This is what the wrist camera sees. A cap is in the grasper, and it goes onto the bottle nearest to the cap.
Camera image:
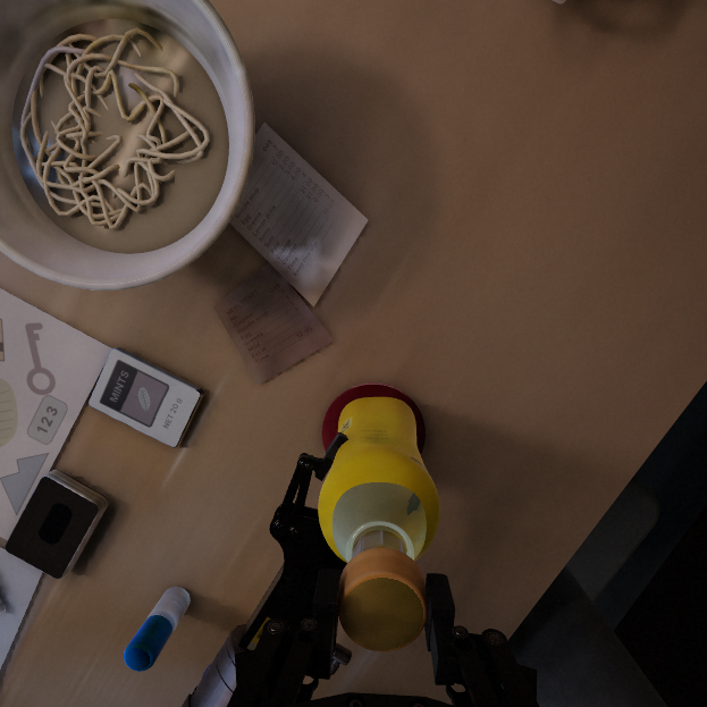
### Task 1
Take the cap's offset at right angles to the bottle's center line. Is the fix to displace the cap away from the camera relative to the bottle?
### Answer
Yes
